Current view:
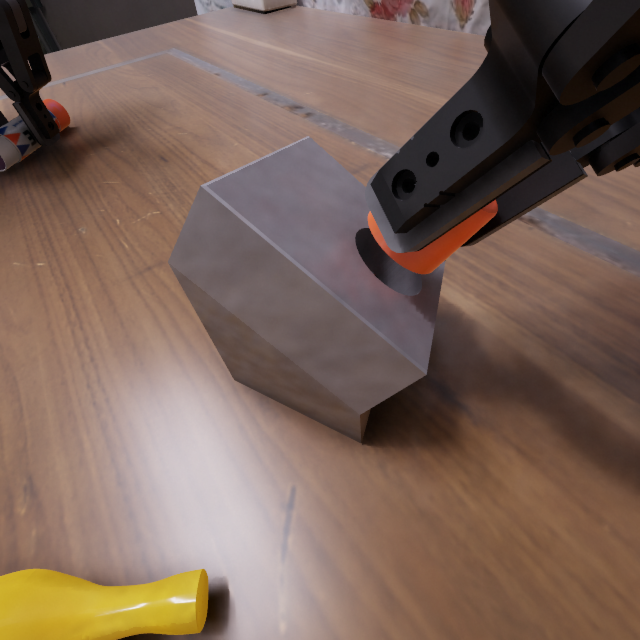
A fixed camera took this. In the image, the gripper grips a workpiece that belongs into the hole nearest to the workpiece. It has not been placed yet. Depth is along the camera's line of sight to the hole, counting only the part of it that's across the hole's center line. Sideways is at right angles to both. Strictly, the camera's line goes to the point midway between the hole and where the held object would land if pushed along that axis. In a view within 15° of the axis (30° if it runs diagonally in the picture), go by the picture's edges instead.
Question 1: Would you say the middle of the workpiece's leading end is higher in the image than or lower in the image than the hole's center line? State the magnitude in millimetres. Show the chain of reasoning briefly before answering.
Leading end at (402, 240), hole at (389, 260)
Gap along the axis ≈ 7.9 mm
Pushed straight in, it lands at (385, 256)
Its miss has a component of 5.8 px up in the image
Scale that way ≈ 3.05 px/mm
Offset = 5.8 / 3.05 = 1.9 mm
So: 1.9 mm higher
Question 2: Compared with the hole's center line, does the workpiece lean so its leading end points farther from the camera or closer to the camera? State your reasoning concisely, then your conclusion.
If it were straight, the workpiece would be seen about 68° from end-on
It's seen about 65° from end-on
Its tail end leans 68 - 65 = 3° closer to the camera, so its leading end points farther from the camera
So: Farther
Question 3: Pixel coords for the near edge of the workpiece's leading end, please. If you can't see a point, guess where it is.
(387, 254)
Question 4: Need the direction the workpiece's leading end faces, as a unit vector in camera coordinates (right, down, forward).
[-0.51, 0.53, 0.68]
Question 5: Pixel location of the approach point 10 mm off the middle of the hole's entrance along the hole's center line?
(411, 239)
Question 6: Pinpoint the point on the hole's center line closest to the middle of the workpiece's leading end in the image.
(406, 244)
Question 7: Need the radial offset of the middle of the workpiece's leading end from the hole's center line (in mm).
1.9
